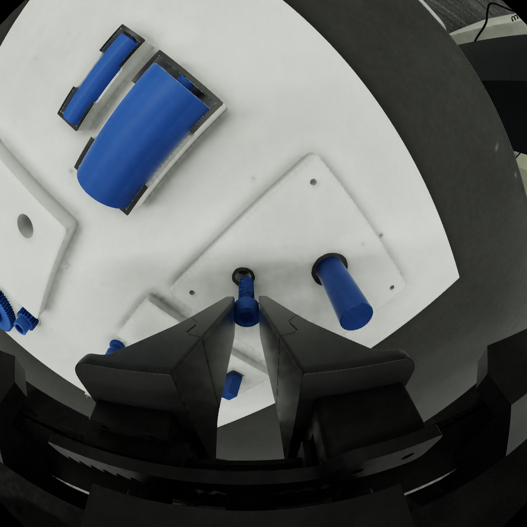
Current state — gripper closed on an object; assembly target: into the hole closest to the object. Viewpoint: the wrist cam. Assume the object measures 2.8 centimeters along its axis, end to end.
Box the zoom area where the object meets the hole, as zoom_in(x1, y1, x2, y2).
zoom_in(200, 240, 300, 340)
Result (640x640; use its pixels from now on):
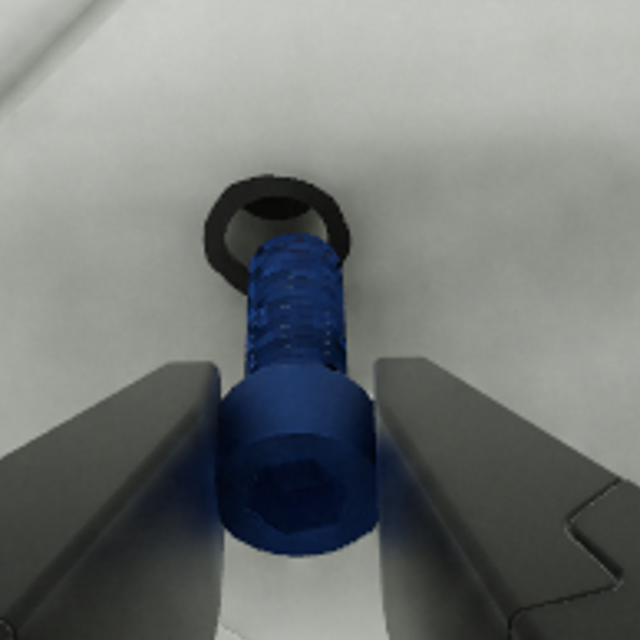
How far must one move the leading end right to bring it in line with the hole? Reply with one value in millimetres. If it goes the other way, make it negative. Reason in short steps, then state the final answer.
Leading end at [295, 271], hole at [276, 239]
Gap along the axis ≈ 2.0 mm
Pushed straight in, it lands at [295, 258]
Its miss has a component of 18.4 px right
Scale that way ≈ 11.54 px/mm
Offset = 18.4 / 11.54 = 1.6 mm
Answer: -1.6
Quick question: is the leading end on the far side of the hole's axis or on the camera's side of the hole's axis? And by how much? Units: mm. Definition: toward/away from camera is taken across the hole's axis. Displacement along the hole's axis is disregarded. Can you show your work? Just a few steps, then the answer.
Leading end at [295, 271], hole at [276, 239]
Gap along the axis ≈ 2.0 mm
Pushed straight in, it lands at [295, 258]
Its miss has a component of 19.7 px away from the camera
Scale that way ≈ 9.59 px/mm
Offset = 19.7 / 9.59 = 2.1 mm
Answer: Far side, 2.1 mm
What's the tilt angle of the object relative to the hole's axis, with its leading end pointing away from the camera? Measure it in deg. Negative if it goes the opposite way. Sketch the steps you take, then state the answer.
If it were straight, the object would be seen about 34° from end-on
It's seen about 36° from end-on
Its back end leans 36 - 34 = 2° away from the camera, so its leading end points towards the camera
Answer: -2
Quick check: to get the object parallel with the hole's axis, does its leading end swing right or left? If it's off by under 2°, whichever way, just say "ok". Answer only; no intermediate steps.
ok
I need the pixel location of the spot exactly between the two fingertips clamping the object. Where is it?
[313, 399]
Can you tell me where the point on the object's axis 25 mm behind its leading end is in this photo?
[297, 468]
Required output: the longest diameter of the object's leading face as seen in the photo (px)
95 px
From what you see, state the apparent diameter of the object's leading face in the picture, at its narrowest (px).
76 px
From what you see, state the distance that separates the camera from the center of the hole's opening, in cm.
13.6 cm
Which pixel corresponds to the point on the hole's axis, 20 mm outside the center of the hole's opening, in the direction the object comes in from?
[276, 382]
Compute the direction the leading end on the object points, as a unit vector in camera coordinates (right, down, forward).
[-0.06, -0.52, 0.85]
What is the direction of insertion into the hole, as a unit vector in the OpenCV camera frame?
[-0.07, -0.50, 0.86]
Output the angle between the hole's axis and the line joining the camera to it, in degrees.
33°
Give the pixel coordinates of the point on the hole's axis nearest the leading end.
[276, 251]
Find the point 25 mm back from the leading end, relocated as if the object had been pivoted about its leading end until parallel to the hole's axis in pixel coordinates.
[299, 462]
